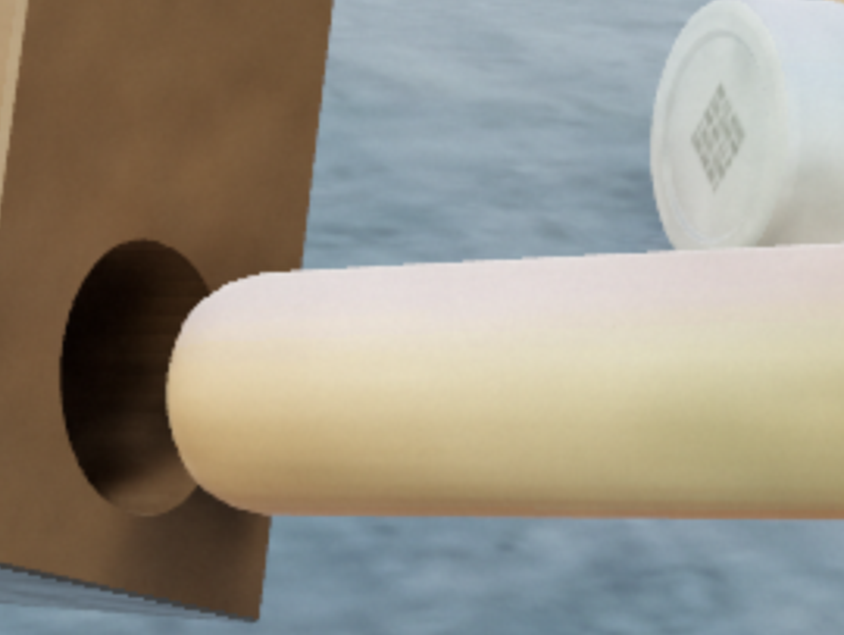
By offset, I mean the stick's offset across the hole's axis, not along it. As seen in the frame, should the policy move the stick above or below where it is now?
Above

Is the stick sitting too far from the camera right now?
Yes

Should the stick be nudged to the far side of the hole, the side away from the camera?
No

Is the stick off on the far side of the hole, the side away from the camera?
Yes
